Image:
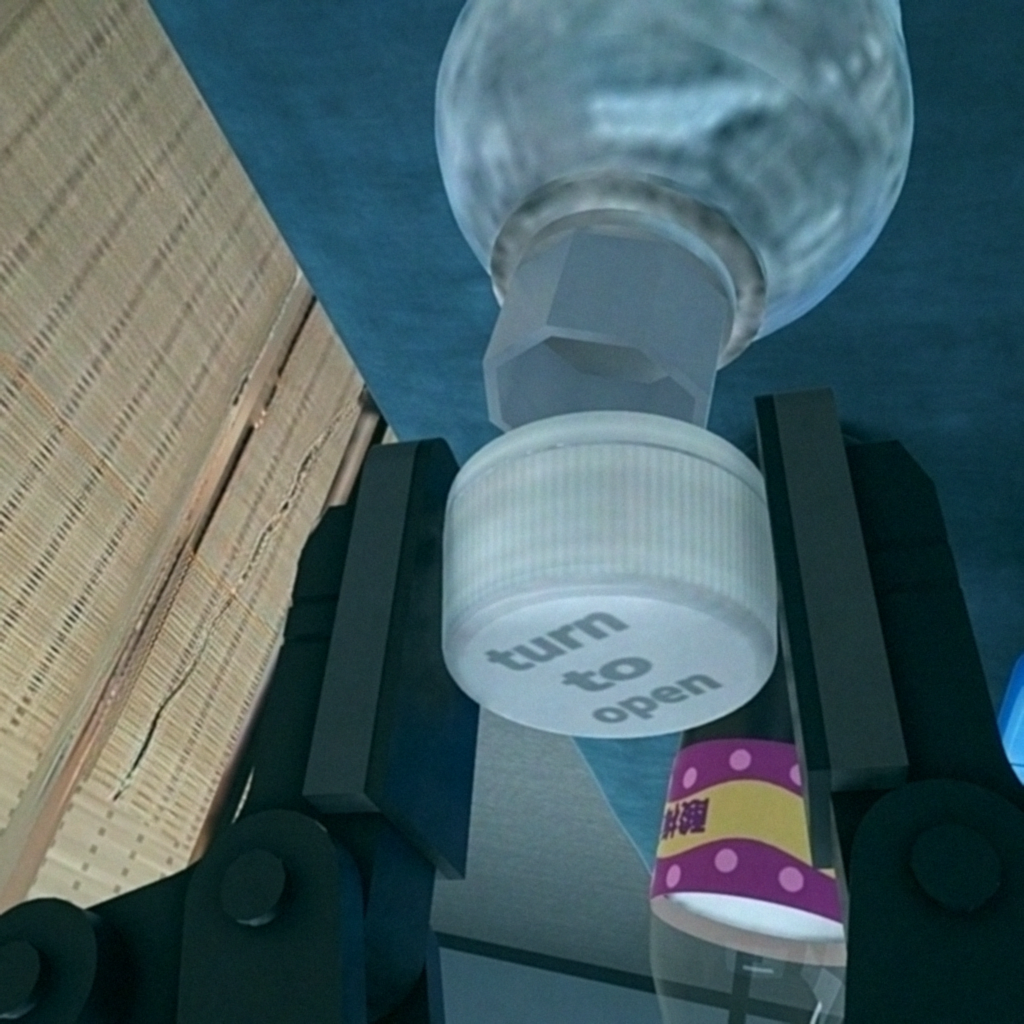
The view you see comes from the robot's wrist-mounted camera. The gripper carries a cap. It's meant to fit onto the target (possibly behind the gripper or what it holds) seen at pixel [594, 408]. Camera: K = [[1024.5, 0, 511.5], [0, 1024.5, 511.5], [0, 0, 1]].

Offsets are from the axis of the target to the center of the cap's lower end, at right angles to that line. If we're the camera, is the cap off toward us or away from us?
toward us
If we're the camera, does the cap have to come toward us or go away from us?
away from us
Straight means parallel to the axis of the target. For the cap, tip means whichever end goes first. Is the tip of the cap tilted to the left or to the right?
The tip is tilted to the left.
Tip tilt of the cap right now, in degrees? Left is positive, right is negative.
+11°
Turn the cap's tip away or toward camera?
toward
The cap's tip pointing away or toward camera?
away
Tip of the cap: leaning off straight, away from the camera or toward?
Away
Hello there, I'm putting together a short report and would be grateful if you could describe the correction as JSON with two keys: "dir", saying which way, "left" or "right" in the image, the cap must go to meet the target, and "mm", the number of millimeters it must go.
{"dir": "left", "mm": 4}
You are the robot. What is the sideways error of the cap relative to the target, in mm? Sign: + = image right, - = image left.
+4 mm
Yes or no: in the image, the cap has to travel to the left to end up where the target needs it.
Yes
